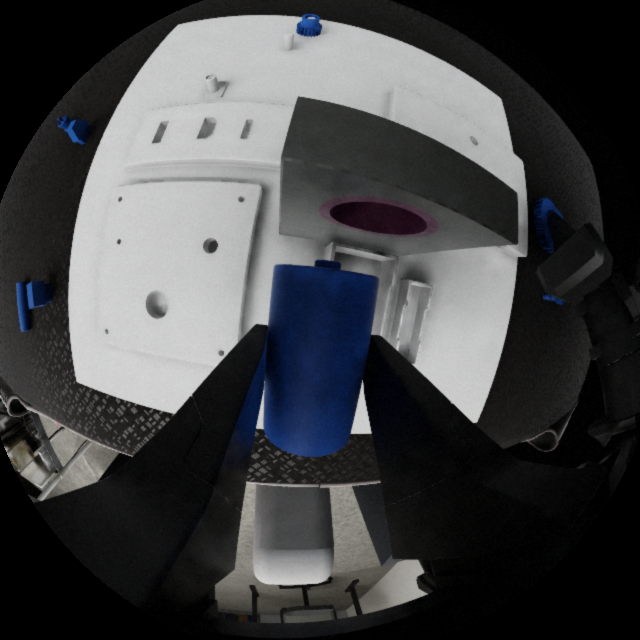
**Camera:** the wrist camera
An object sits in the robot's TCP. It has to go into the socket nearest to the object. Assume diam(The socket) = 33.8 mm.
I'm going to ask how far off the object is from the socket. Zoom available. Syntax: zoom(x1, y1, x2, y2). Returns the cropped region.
zoom(100, 100, 490, 490)
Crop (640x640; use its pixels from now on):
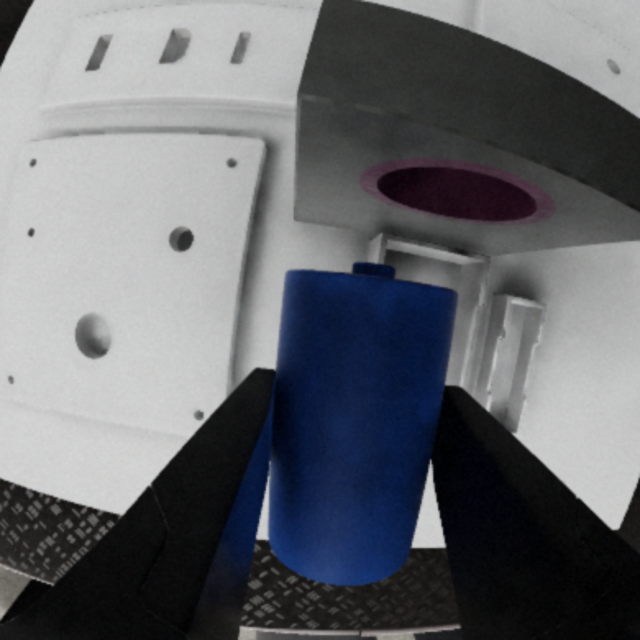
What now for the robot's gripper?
Move the object 14 mm to the right and 7 mm away from the viewer. Then slide it straight in.
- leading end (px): (374, 264)
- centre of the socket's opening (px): (456, 198)
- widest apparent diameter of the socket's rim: 162 px
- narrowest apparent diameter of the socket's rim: 49 px
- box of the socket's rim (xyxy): [376, 166, 537, 220]
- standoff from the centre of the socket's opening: 18 mm
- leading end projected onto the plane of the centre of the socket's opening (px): (387, 177)
